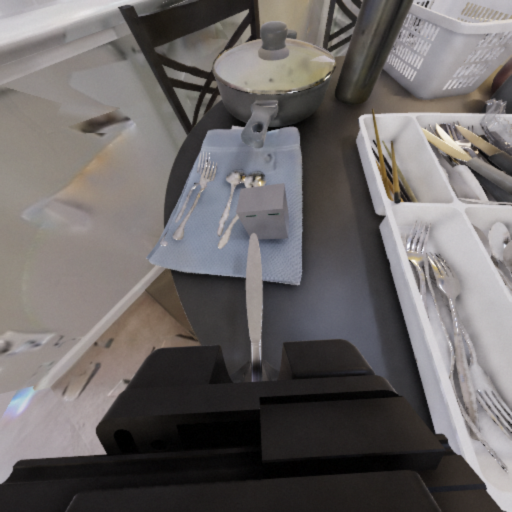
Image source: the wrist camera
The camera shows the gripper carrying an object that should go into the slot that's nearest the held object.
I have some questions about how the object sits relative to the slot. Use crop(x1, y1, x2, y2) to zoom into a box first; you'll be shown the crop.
crop(200, 200, 300, 300)
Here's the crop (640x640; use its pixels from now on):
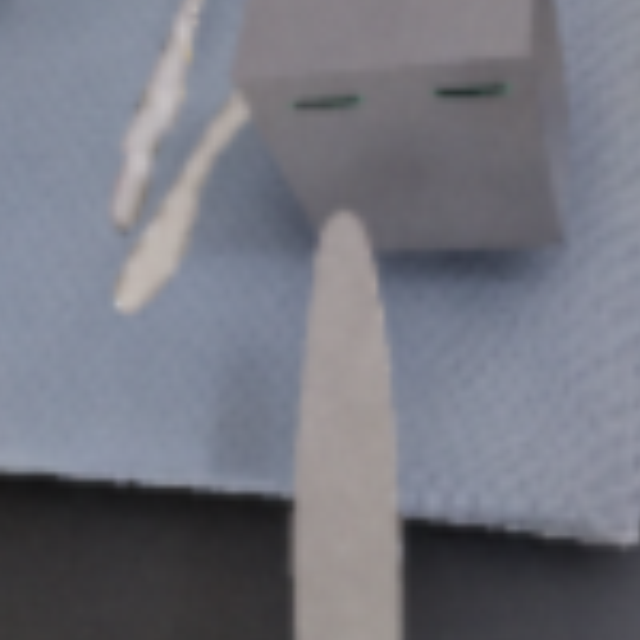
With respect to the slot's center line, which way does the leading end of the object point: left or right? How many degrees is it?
left, 9°
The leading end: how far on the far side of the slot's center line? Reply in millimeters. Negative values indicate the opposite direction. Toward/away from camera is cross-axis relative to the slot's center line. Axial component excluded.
6
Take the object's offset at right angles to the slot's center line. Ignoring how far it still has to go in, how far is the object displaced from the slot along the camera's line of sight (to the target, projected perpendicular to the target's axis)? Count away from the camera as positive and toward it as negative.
+6 mm
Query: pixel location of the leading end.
(342, 213)
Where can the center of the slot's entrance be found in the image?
(326, 103)
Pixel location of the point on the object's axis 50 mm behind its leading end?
(349, 472)
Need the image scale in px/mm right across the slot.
5.3
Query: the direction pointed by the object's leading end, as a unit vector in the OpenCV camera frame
[-0.03, -0.92, 0.40]
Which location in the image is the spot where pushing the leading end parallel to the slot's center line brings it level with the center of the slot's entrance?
(354, 127)
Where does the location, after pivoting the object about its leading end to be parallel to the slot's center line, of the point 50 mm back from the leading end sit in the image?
(304, 469)
